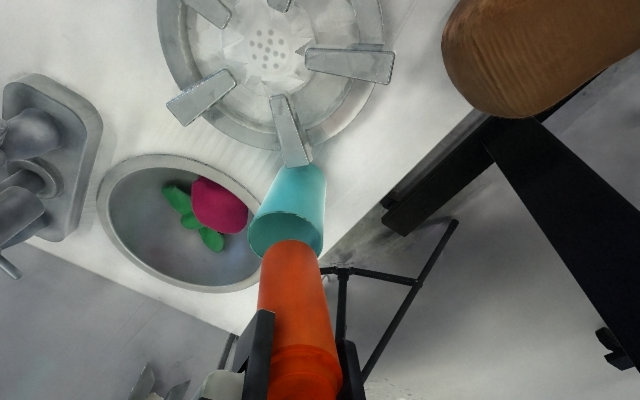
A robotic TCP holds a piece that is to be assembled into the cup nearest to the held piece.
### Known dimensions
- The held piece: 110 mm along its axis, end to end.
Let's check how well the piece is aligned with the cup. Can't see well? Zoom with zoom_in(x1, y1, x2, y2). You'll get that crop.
zoom_in(120, 120, 390, 390)
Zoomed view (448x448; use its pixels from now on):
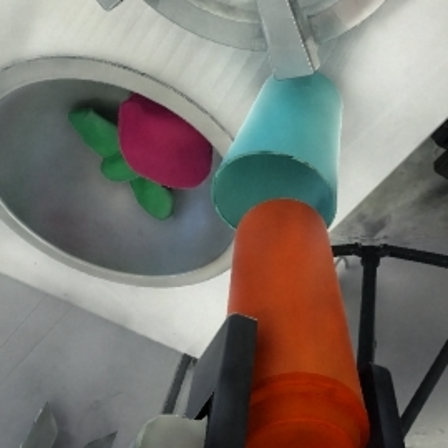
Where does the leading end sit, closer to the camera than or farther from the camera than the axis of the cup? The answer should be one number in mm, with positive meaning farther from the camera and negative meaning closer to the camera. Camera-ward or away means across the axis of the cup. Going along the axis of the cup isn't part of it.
7
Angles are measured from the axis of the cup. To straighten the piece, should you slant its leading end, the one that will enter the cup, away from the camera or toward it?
toward
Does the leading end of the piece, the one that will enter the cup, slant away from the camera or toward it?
away
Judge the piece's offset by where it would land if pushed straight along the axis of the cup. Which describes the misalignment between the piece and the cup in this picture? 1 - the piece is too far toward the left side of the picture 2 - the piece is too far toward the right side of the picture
2
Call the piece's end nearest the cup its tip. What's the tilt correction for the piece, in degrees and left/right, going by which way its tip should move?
8° right
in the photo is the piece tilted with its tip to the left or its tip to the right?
left
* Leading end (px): (281, 238)
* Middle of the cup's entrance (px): (273, 201)
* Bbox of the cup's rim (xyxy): [213, 154, 333, 243]
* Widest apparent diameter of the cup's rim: 122 px
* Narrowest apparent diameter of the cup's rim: 87 px
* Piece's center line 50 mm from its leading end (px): (286, 333)
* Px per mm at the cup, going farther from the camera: 1.9
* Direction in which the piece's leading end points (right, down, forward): [-0.11, -0.35, 0.93]
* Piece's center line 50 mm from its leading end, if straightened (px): (250, 366)
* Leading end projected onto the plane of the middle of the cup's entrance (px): (286, 219)
